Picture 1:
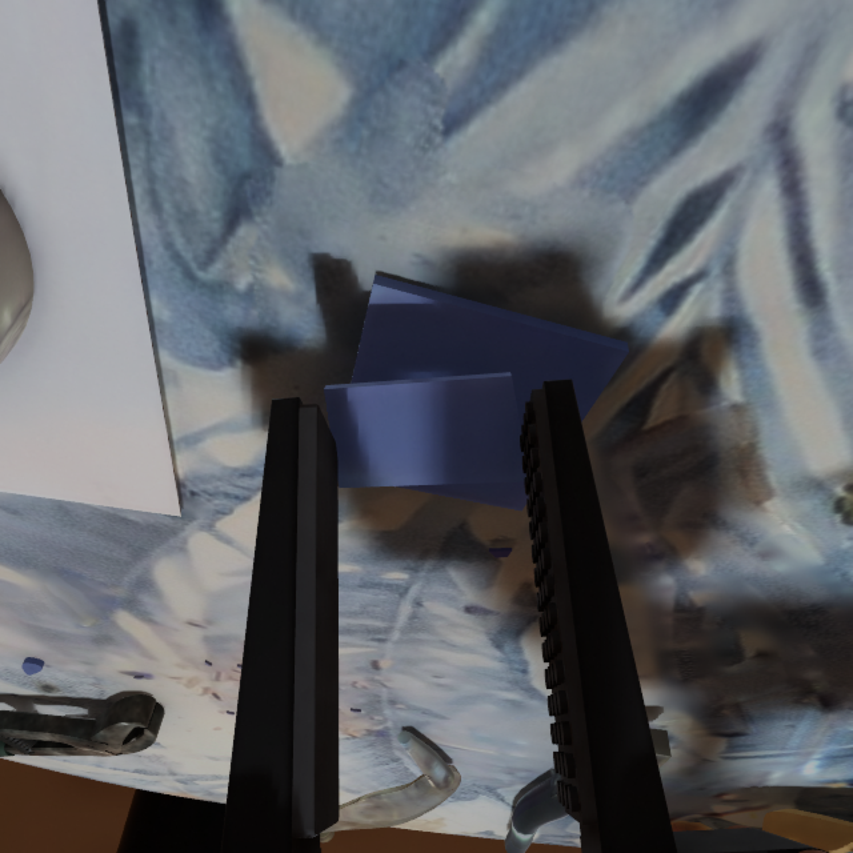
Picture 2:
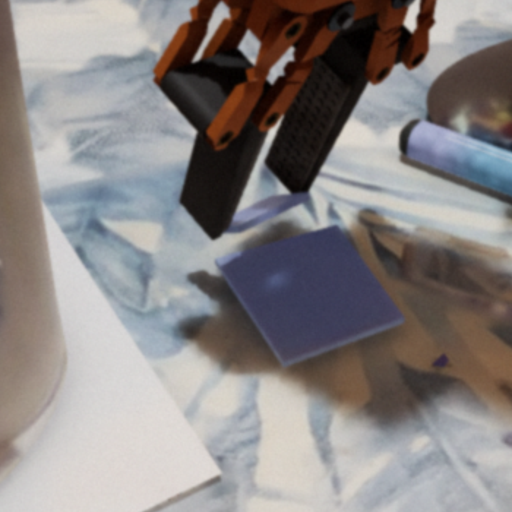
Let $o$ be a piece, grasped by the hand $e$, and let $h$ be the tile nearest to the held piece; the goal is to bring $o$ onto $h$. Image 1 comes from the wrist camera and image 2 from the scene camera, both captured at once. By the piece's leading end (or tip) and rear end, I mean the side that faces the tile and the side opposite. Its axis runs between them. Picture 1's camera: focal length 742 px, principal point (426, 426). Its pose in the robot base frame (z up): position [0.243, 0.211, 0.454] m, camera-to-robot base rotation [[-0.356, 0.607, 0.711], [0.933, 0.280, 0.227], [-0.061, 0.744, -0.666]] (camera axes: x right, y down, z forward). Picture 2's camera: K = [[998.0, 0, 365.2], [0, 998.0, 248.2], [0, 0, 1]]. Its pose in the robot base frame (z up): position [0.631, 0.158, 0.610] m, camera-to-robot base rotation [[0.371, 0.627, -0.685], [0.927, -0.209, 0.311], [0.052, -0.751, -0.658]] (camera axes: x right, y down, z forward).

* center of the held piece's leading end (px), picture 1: (428, 431)
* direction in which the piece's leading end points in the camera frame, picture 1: [0.01, -0.30, 0.95]
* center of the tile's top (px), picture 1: (464, 416)
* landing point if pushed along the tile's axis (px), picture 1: (435, 341)
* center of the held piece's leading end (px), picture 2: (260, 216)
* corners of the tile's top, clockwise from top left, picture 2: (214, 258), (334, 221), (410, 315), (282, 363)
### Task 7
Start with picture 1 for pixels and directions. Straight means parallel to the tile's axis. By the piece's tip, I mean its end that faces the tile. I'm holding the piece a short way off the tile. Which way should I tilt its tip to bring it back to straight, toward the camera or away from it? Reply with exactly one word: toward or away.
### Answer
toward
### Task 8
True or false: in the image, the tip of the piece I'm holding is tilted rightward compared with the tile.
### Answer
False
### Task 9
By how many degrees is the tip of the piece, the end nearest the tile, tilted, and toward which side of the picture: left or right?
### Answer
2° to the left
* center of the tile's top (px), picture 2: (310, 286)
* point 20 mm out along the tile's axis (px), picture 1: (461, 484)
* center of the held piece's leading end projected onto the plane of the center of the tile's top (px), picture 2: (261, 264)
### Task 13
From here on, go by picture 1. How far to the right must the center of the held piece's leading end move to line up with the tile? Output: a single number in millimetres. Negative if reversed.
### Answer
7
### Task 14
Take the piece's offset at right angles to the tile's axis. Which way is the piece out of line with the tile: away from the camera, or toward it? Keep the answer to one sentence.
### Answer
It is out of line toward the camera.
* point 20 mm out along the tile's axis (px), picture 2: (311, 248)
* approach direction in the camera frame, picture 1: [0.06, -0.74, 0.67]
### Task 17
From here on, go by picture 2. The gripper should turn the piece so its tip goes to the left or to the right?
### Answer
So the tip goes to the left.
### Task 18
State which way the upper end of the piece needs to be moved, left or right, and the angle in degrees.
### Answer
Right, 17 degrees
